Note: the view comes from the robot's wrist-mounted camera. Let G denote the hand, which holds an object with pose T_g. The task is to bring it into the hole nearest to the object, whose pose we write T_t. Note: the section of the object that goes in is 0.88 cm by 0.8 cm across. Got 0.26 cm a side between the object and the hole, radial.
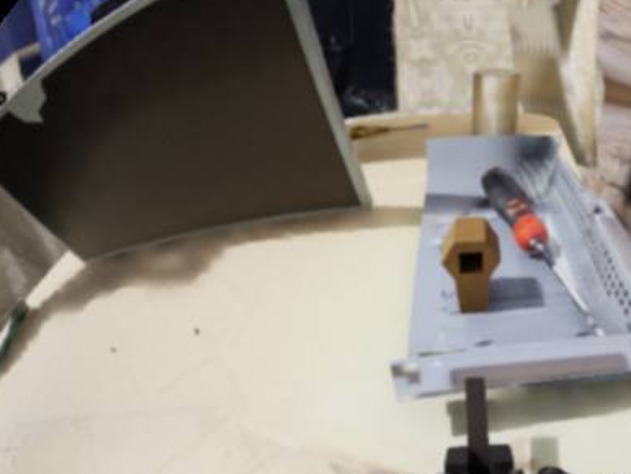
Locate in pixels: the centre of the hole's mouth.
x=470, y=263

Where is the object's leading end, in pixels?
x=475, y=382

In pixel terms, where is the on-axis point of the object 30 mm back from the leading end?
x=477, y=452

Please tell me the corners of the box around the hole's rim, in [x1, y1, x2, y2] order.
[458, 252, 483, 273]

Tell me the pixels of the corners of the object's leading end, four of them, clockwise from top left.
x=464, y=377, x=484, y=376, x=485, y=387, x=466, y=388

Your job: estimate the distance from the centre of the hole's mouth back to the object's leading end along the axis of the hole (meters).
0.0862 m

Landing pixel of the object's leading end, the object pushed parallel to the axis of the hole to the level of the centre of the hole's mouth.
x=474, y=260

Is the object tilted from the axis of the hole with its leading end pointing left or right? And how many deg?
left, 1°

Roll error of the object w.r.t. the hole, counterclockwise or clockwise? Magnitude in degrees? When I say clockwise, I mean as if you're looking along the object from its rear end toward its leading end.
Hard to tell from this view: probably between 10° clockwise and 20° counterclockwise. I'd look again from closer, or from another side.

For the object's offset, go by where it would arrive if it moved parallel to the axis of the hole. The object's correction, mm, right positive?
-1.8 mm

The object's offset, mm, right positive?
1.8 mm

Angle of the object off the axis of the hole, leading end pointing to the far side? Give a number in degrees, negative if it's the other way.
-9

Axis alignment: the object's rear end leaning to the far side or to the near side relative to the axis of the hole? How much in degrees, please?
far side, 9°

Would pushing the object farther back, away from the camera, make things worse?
No

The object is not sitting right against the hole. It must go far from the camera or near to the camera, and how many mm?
Far from the camera, by 1.8 mm.
